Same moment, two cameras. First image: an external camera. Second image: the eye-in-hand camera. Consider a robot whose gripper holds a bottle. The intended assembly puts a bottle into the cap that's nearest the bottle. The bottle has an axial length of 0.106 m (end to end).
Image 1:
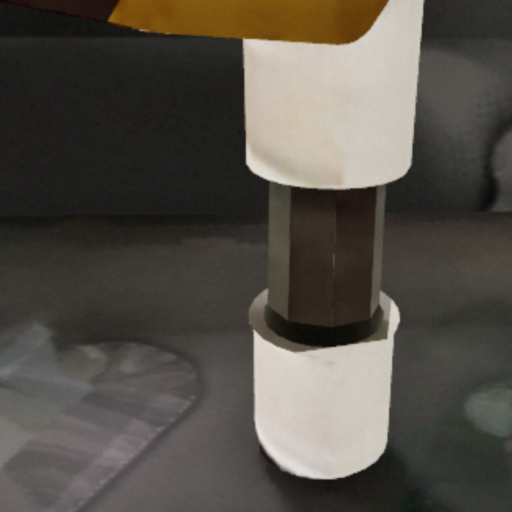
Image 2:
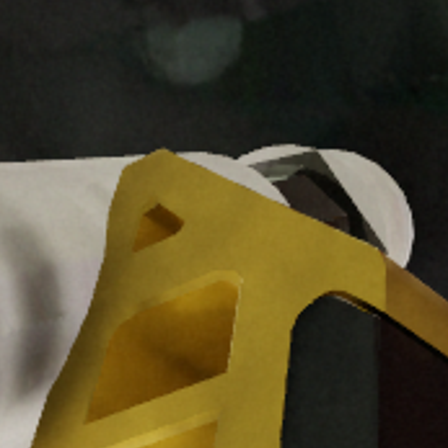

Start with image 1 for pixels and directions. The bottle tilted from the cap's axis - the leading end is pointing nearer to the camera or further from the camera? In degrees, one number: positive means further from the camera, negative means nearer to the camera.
-9
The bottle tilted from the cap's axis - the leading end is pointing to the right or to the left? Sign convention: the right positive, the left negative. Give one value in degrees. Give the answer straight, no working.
1
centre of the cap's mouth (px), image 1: (323, 314)
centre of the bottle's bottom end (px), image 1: (324, 304)
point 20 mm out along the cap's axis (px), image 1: (327, 199)
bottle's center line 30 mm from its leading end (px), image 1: (328, 113)
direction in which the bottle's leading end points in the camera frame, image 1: [-0.03, 0.91, 0.42]
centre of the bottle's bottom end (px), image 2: (284, 245)
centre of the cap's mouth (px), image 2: (288, 243)
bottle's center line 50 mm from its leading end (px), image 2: (67, 311)
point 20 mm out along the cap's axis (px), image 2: (243, 255)
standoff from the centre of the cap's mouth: 1.9 mm
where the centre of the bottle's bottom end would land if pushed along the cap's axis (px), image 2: (288, 244)
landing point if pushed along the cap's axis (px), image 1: (323, 314)
